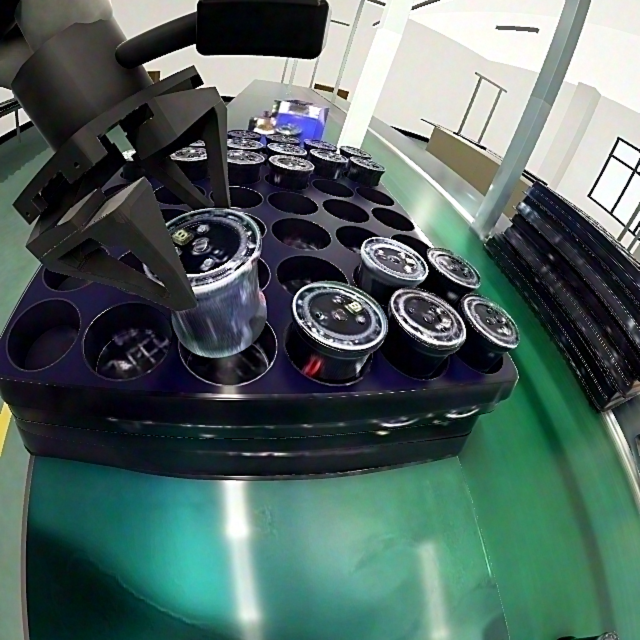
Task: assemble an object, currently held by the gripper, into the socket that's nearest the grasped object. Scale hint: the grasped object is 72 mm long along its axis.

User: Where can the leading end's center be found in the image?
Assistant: (220, 317)
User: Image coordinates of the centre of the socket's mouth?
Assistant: (227, 342)
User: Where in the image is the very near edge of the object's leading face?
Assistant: (220, 358)
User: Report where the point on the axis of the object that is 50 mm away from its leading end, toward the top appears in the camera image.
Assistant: (207, 269)
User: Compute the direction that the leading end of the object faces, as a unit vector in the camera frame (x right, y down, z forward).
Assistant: [-0.08, 0.59, 0.81]
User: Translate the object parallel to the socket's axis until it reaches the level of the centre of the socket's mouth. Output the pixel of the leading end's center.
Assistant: (220, 326)
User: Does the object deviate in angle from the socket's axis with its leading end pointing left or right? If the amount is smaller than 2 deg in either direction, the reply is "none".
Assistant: Right
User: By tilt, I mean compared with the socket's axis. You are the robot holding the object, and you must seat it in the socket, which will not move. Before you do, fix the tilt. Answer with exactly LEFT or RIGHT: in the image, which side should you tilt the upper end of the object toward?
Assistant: RIGHT
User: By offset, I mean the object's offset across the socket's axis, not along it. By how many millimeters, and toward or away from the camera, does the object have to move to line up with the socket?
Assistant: 15.6 mm toward the camera.
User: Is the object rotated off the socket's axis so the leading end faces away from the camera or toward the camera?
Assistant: Away
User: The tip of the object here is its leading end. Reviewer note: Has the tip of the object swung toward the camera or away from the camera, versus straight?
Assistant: The tip has swung 7° away from the camera.
